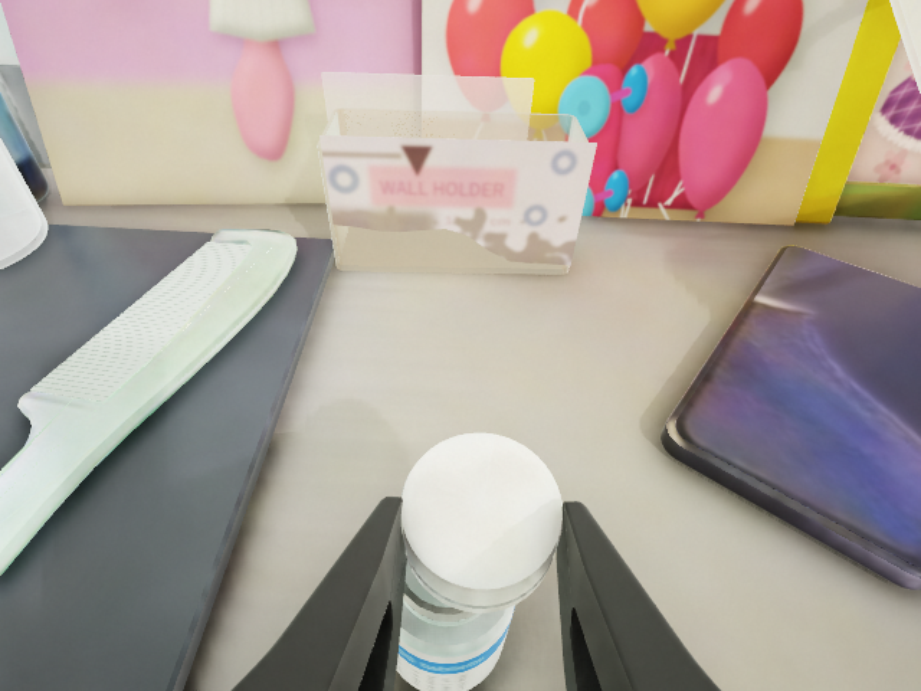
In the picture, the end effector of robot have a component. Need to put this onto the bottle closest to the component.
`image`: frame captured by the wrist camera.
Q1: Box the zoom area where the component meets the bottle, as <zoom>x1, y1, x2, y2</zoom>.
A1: <zoom>350, 400, 630, 680</zoom>
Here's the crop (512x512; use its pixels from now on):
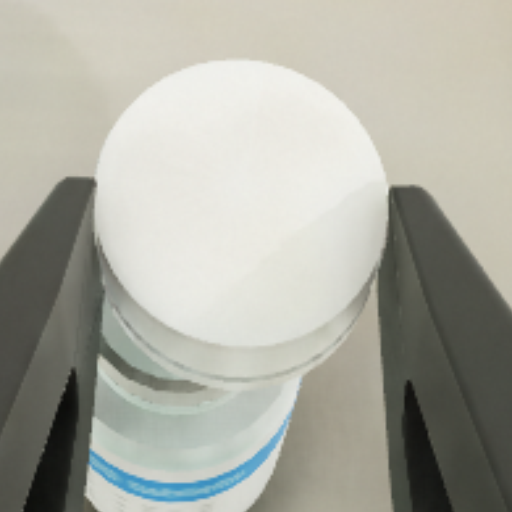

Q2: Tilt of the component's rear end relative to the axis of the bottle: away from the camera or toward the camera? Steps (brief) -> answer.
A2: If it were straight, the component would be seen about 27° from end-on
It's seen about 20° from end-on
Its rear end leans 27 - 20 = 7° toward the camera, so its bottom points away from the camera
Answer: Toward

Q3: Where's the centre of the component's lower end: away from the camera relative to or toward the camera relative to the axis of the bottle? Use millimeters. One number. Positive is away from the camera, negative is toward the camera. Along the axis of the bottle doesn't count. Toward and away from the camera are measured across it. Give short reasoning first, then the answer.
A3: Bottom at (235, 236), bottle at (180, 284)
Gap along the axis ≈ 7.9 mm
Pushed straight on, it lands at (231, 273)
Its miss has a component of 15.8 px away from the camera
Scale that way ≈ 9.39 px/mm
Offset = 15.8 / 9.39 = 1.7 mm
Answer: 1.7

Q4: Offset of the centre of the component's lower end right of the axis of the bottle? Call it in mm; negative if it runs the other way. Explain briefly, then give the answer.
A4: Bottom at (235, 236), bottle at (180, 284)
Gap along the axis ≈ 7.9 mm
Pushed straight on, it lands at (231, 273)
Its miss has a component of 49.9 px right
Scale that way ≈ 9.55 px/mm
Offset = 49.9 / 9.55 = 5.2 mm
Answer: 5.2

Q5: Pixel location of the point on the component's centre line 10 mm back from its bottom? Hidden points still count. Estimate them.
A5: (239, 196)

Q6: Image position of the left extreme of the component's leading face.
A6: (98, 224)

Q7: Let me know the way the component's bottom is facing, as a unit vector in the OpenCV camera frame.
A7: [-0.01, 0.64, 0.77]

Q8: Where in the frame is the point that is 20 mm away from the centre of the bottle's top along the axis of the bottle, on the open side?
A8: (184, 183)
